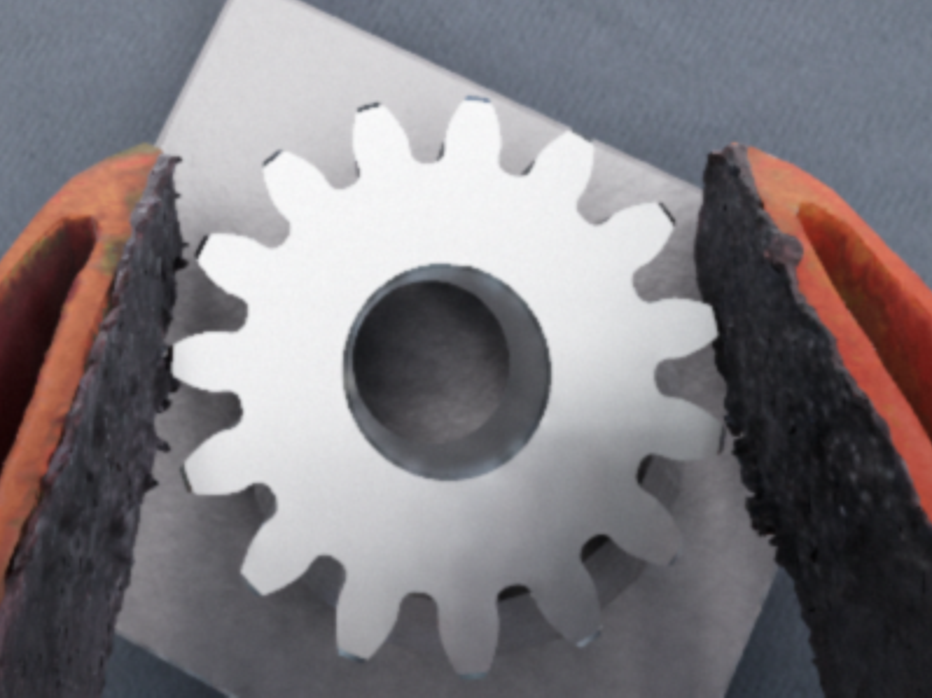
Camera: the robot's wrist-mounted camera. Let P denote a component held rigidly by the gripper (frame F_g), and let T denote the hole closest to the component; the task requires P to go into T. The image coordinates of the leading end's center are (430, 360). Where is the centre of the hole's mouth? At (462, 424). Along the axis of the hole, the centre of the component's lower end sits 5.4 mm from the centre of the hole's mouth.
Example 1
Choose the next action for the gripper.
Tilt the component's back end 3° left and 6° down in the image, pivoting on its leading end. Move the component 3.0 mm right and 6.8 mm down in the image. Then slide it straight in.

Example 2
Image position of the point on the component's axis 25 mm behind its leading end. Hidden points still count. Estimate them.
(446, 369)

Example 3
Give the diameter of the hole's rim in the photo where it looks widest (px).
456 px

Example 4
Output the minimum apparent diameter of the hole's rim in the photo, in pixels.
434 px

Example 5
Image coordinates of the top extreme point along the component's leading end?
(427, 142)

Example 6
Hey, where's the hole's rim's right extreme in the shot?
(686, 427)

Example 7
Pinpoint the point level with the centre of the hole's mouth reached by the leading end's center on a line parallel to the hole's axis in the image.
(431, 353)
